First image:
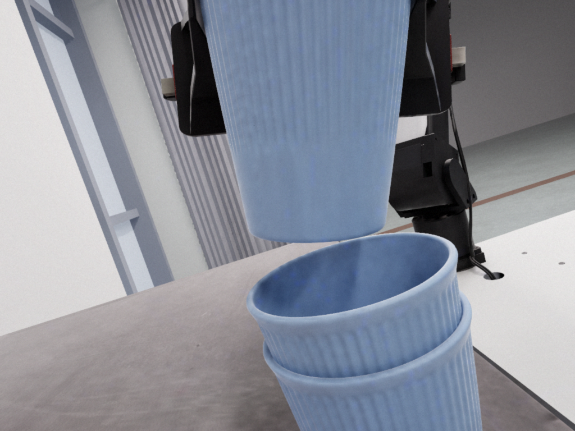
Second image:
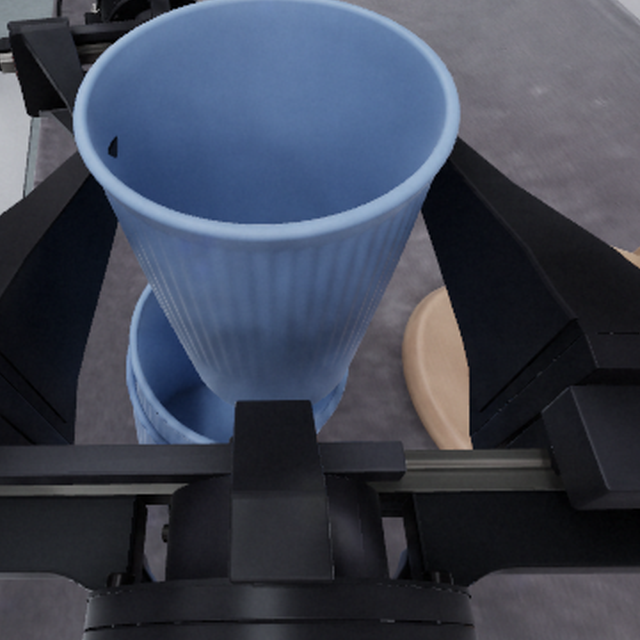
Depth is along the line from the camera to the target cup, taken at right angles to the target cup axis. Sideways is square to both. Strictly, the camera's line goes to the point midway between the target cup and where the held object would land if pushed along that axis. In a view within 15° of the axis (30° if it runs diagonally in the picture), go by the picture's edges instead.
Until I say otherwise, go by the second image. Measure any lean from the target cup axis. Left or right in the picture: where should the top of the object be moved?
Right
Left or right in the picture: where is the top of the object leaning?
Left
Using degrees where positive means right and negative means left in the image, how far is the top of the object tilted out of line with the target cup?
-13°
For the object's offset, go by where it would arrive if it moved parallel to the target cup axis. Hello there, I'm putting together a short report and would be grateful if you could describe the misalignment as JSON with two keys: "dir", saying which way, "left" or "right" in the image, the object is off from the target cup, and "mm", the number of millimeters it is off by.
{"dir": "right", "mm": 9}
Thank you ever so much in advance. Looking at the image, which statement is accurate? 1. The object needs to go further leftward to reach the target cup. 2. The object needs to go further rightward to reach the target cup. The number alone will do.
1
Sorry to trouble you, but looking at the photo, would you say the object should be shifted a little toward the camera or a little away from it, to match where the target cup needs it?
away
